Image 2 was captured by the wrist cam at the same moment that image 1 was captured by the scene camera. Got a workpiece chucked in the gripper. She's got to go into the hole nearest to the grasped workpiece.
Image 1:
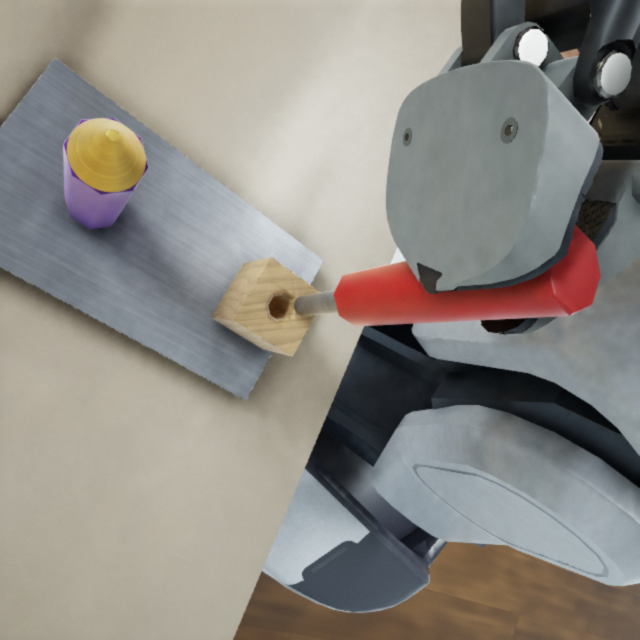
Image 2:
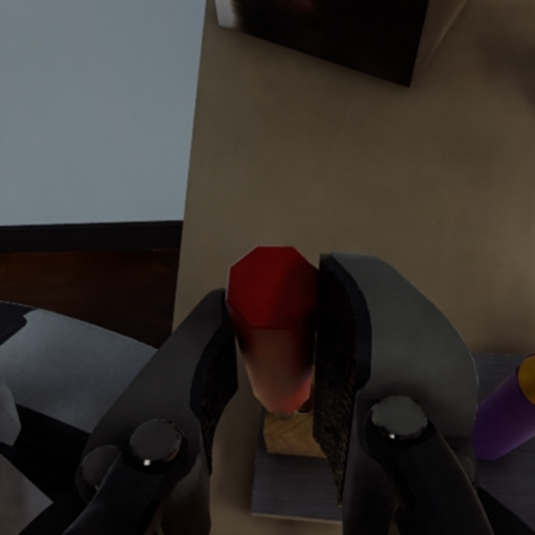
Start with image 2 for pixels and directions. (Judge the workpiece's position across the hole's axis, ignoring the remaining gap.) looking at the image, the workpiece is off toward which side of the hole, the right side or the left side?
the left side
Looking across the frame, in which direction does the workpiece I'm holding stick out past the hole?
To the left.
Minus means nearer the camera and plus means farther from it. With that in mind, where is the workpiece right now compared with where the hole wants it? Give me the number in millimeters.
-4.6 mm
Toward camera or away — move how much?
4.6 mm away from the camera.
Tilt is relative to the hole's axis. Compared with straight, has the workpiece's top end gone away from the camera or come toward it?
Toward
